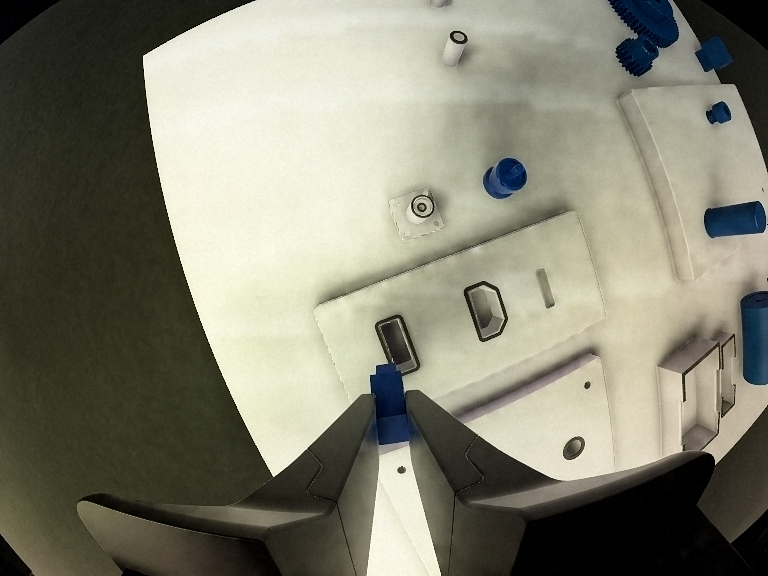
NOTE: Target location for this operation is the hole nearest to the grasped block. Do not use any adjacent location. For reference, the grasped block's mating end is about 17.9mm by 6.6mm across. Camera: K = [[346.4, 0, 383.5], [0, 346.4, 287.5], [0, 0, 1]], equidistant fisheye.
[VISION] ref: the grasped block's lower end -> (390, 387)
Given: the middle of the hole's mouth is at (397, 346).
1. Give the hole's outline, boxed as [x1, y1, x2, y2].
[379, 318, 416, 373]

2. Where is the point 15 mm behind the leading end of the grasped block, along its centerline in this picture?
(391, 410)

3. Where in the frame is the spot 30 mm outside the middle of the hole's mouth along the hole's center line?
(407, 367)

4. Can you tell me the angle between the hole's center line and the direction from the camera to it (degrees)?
13°

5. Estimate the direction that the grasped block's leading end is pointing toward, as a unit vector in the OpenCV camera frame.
[-0.01, -0.21, 0.98]

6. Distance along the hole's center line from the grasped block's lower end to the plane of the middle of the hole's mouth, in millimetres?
Hard to tell from nearly end-on: probably 6 to 20 mm. A look from the side would settle it.

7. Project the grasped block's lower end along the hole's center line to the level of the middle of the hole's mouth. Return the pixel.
(387, 376)

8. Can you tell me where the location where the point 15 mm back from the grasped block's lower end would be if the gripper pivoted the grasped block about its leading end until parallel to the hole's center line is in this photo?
(393, 402)

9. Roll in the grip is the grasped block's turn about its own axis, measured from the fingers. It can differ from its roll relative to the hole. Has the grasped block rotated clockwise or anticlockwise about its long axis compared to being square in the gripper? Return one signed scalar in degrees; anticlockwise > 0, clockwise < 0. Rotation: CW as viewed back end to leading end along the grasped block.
6

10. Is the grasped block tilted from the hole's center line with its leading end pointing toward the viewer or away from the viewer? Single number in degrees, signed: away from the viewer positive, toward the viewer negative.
-9

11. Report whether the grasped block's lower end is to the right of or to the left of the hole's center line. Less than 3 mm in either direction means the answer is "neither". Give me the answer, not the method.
left

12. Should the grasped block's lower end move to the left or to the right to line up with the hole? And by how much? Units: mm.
right, 7 mm

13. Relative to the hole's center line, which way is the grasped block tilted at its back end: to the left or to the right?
left

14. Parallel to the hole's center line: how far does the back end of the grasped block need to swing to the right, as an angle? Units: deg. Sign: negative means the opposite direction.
5

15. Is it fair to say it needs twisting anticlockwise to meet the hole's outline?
Yes

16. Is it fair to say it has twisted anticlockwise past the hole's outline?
No

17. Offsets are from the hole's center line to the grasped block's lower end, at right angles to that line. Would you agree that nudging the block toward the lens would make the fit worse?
No

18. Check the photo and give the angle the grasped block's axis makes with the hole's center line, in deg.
10°
